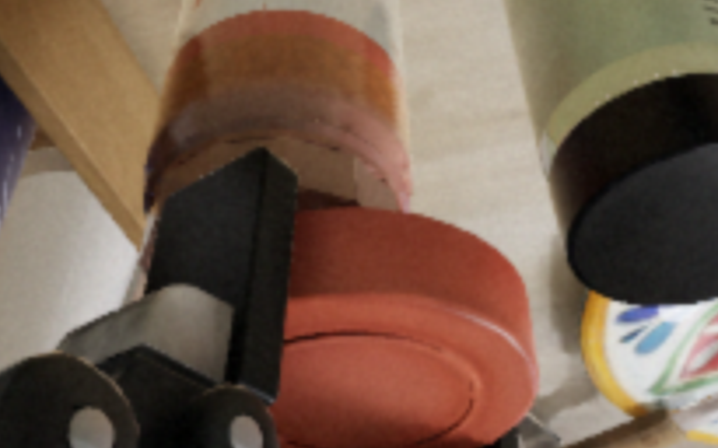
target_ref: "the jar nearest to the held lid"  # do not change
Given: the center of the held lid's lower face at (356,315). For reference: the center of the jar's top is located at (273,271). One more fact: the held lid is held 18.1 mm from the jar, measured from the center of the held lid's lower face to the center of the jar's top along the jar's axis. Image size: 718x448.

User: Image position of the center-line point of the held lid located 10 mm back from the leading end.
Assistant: (356,371)
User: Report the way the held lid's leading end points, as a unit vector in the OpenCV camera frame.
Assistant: [0.00, -0.74, 0.68]
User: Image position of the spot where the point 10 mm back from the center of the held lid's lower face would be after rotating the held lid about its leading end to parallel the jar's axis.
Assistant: (358,370)
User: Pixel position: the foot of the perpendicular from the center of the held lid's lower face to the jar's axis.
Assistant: (268,355)
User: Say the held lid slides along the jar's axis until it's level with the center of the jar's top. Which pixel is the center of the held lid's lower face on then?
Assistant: (354,230)
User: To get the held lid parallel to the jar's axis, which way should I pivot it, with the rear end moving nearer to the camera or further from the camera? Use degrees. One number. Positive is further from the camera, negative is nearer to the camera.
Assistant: -1.4
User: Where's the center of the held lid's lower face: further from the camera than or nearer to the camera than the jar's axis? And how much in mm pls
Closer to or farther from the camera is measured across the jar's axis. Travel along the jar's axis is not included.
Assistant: 12.3 mm nearer
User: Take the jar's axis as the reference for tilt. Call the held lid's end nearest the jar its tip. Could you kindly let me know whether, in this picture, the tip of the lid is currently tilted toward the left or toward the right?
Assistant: The tip is tilted toward the right.
